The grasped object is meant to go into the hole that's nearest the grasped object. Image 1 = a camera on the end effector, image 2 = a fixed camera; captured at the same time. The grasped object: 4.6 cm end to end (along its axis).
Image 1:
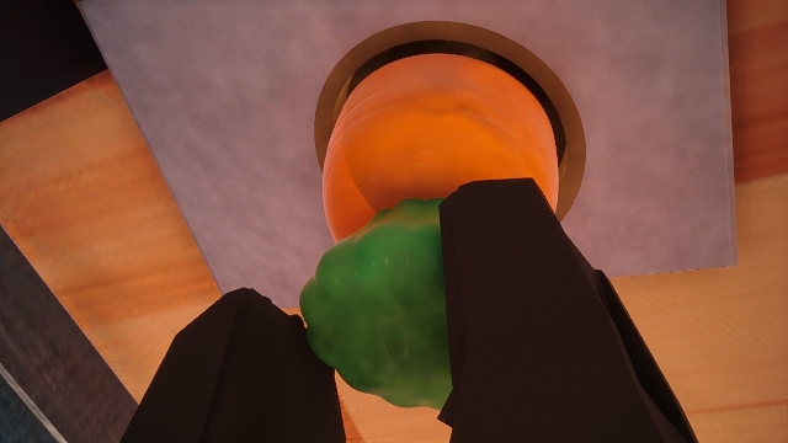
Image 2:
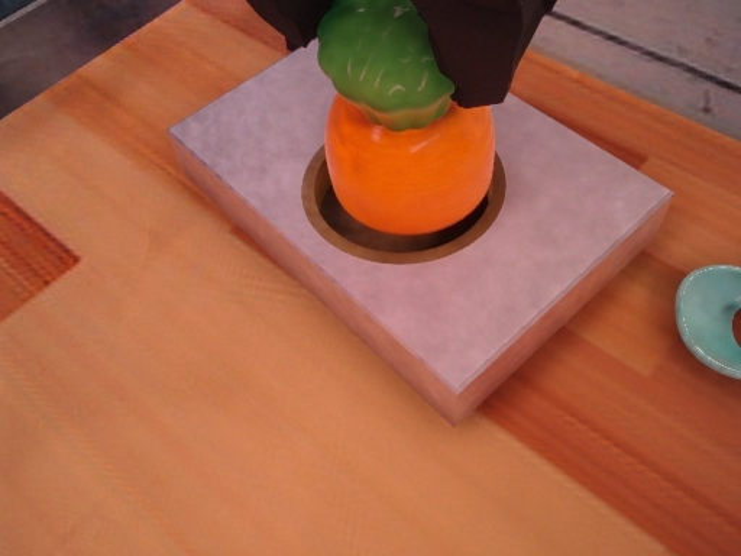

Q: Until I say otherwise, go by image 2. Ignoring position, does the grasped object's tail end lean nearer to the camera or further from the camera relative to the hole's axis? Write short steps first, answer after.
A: If it were straight, the grasped object would be seen about 43° from end-on
It's seen about 37° from end-on
Its tail end leans 43 - 37 = 6° nearer to the camera, so its leading end points further from the camera
Answer: Nearer
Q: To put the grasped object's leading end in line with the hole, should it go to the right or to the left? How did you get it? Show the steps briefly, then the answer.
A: Leading end at [411, 167], hole at [402, 180]
Gap along the axis ≈ 3.3 mm
Pushed straight in, it lands at [411, 177]
Its miss has a component of 9.5 px to the right
Scale that way ≈ 4.26 px/mm
Offset = 9.5 / 4.26 = 2.2 mm
Answer: Left
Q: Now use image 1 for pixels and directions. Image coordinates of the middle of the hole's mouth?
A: [442, 156]
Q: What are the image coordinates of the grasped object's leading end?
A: [442, 154]
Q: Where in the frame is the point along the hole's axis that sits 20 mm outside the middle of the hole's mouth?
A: [422, 217]
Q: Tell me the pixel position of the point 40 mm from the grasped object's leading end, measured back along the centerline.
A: [416, 324]
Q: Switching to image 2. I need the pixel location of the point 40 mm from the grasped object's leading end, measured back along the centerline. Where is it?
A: [398, 32]
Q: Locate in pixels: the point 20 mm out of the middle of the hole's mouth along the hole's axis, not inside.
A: [399, 115]
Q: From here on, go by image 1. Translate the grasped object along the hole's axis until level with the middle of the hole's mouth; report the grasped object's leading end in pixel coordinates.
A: [445, 145]
